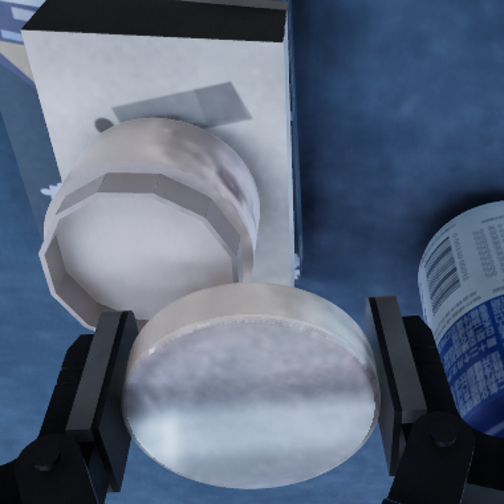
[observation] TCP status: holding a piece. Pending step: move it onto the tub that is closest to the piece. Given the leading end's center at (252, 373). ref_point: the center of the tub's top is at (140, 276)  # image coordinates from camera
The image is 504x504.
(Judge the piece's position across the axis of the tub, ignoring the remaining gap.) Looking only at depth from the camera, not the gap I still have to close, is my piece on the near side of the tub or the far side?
It's on the far side.
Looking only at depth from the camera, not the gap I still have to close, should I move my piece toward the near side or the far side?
Toward the near side.
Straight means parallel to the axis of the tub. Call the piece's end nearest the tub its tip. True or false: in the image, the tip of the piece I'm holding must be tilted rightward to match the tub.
True
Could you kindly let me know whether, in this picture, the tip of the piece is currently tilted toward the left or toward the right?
The tip is tilted toward the left.
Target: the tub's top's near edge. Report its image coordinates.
(154, 193)
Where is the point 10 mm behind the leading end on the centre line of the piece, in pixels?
(252, 406)
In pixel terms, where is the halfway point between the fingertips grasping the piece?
(252, 335)
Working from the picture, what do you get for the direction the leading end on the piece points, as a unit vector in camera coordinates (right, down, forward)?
[-0.04, -0.61, 0.79]
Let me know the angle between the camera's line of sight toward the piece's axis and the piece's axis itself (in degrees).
47 degrees
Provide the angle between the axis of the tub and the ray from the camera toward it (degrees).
41 degrees
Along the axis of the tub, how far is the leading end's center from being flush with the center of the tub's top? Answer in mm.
22.8 mm
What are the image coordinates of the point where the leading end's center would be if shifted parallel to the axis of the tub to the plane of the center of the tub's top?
(260, 310)
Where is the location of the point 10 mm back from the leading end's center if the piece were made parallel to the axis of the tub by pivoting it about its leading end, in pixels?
(248, 405)
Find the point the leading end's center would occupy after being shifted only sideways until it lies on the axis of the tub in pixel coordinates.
(118, 338)
